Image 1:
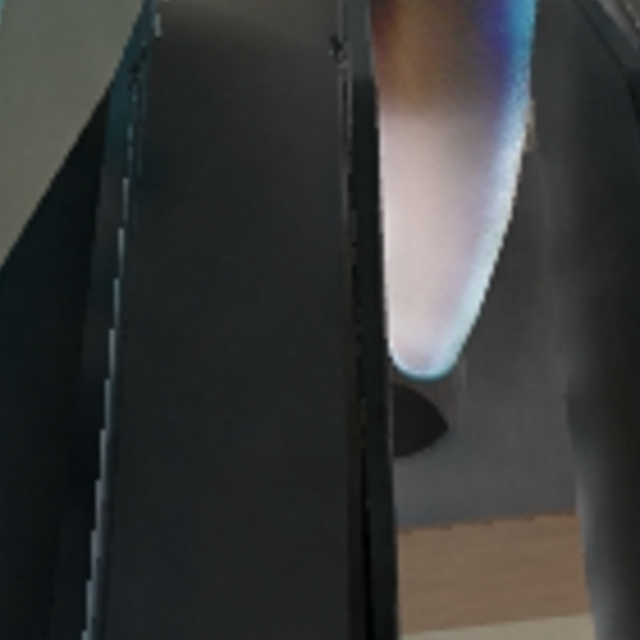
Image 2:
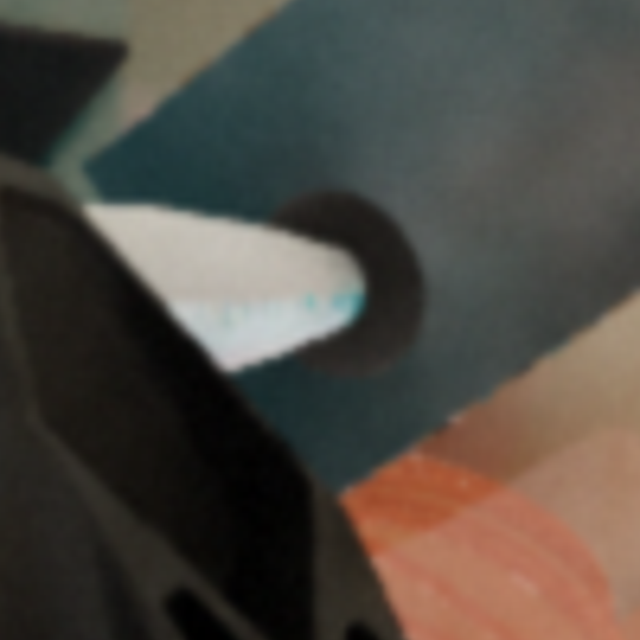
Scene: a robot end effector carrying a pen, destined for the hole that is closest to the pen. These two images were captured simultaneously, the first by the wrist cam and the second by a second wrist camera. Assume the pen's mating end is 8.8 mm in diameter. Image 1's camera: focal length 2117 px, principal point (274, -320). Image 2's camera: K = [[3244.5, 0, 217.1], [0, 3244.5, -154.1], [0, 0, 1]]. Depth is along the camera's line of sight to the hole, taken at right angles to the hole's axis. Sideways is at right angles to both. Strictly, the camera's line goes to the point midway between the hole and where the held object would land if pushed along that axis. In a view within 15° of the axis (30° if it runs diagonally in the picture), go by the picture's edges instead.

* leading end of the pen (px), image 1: (423, 356)
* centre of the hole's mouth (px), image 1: (383, 373)
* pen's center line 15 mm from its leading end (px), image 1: (433, 211)
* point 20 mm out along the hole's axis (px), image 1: (385, 263)
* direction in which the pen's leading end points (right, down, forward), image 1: [0.01, 0.74, 0.68]
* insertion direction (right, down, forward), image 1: [0.04, 0.56, 0.83]
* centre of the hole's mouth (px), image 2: (337, 284)
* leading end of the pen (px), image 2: (338, 287)
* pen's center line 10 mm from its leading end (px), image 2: (224, 294)
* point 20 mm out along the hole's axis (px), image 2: (140, 395)
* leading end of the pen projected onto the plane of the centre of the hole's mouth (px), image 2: (372, 267)
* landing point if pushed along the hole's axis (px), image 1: (422, 375)
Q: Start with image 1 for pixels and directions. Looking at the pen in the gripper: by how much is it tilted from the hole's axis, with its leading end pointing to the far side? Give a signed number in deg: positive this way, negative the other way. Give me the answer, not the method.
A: -13
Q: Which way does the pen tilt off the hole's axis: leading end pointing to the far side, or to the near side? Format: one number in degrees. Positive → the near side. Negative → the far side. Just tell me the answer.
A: 13
